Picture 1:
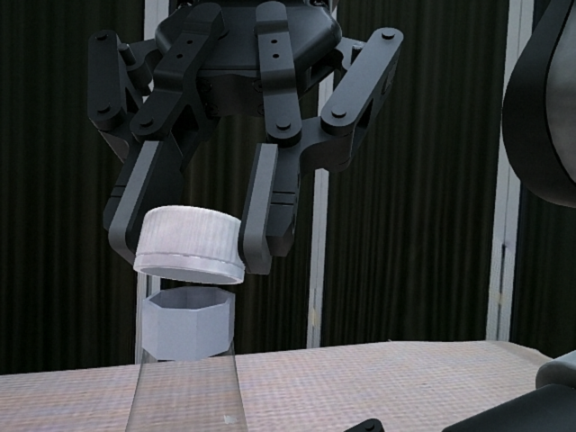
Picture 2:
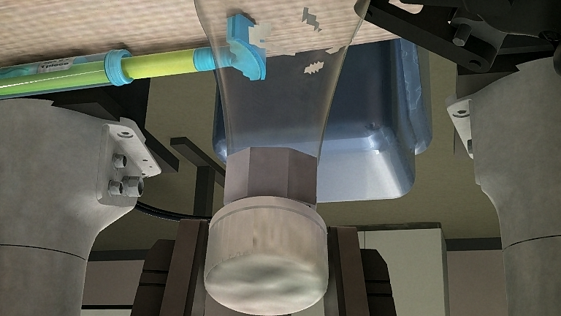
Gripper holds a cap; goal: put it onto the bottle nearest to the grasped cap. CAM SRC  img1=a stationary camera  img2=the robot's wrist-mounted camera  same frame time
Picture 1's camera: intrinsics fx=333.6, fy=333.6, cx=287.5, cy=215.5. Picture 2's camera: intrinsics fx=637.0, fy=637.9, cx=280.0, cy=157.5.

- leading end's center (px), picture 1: (190, 276)
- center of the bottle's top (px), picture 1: (191, 297)
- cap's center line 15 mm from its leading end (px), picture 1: (198, 227)
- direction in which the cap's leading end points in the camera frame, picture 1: [-0.08, 0.95, -0.32]
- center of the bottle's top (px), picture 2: (270, 209)
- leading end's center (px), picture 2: (267, 232)
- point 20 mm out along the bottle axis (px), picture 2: (267, 284)
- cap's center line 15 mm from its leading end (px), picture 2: (266, 281)
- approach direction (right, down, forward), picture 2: [0.04, -0.94, 0.35]
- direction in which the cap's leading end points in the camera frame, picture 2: [0.02, -0.75, 0.66]
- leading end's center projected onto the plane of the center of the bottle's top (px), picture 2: (268, 209)
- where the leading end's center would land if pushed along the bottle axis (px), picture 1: (189, 296)

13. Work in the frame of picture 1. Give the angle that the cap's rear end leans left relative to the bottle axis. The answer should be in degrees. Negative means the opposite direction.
-8

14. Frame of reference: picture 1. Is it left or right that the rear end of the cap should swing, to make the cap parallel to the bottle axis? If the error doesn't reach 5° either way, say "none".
left

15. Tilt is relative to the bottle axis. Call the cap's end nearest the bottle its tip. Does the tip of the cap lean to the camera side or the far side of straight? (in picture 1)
It leans to the camera side, by 20°.

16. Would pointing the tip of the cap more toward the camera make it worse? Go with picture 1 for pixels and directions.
Yes

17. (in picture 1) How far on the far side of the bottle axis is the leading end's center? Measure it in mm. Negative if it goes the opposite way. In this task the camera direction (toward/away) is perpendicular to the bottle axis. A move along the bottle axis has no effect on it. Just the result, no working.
0
